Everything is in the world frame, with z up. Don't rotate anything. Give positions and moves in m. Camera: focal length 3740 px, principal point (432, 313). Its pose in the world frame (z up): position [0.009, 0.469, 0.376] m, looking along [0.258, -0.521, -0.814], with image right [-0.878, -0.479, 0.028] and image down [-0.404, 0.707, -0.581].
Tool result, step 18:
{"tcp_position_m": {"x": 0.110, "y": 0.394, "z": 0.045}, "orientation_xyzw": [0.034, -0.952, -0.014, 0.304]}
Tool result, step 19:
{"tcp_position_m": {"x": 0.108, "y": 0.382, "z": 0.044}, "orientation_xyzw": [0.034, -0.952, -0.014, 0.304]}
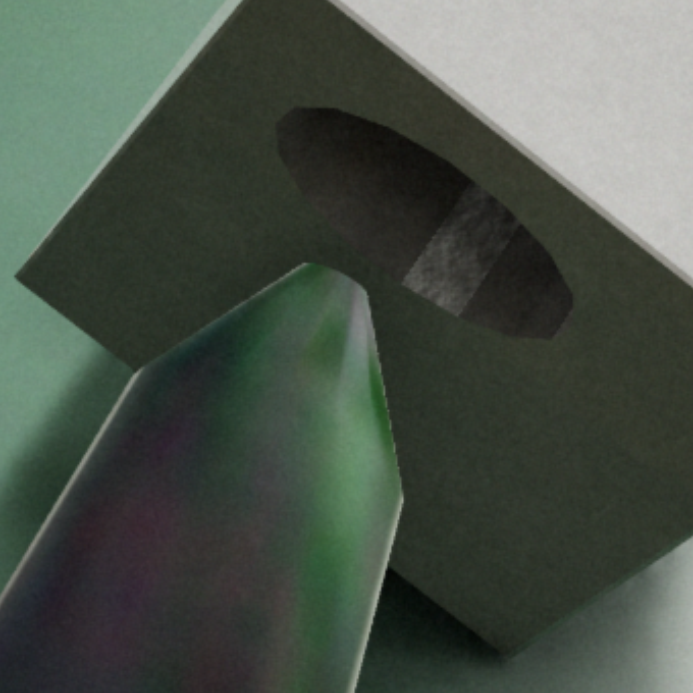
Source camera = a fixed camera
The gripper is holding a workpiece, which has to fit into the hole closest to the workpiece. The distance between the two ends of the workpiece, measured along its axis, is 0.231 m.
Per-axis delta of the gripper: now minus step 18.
{"x": -0.002, "y": -0.012, "z": -0.001}
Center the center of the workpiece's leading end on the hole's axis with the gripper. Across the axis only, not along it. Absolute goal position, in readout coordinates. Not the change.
{"x": 0.104, "y": 0.382, "z": 0.042}
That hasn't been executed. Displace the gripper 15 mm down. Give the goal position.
{"x": 0.108, "y": 0.382, "z": 0.029}
